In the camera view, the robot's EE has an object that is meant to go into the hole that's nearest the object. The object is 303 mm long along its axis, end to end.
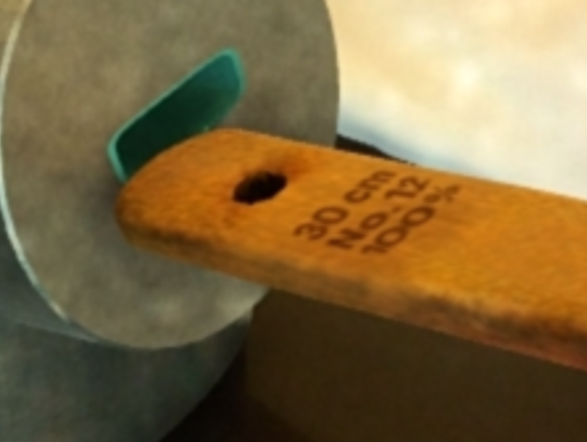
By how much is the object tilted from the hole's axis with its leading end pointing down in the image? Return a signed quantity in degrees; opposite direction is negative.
-2

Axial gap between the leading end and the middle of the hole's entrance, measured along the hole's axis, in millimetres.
2.1 mm

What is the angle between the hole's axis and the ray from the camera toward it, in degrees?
44

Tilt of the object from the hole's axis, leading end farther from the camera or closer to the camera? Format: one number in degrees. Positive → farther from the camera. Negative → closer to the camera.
0

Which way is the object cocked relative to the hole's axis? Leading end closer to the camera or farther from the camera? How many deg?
0°

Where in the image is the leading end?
[156, 183]

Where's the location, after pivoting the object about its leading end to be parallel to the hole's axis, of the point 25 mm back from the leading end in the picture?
[298, 208]

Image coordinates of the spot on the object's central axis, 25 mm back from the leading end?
[296, 214]

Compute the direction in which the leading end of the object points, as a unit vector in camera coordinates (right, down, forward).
[-0.66, -0.21, 0.72]

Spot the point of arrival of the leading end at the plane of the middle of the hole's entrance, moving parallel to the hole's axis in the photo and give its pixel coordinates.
[145, 181]

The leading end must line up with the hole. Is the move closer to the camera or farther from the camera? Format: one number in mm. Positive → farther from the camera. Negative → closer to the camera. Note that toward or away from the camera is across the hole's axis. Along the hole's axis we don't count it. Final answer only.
4.3

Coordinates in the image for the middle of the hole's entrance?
[180, 119]

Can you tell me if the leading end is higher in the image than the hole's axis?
No
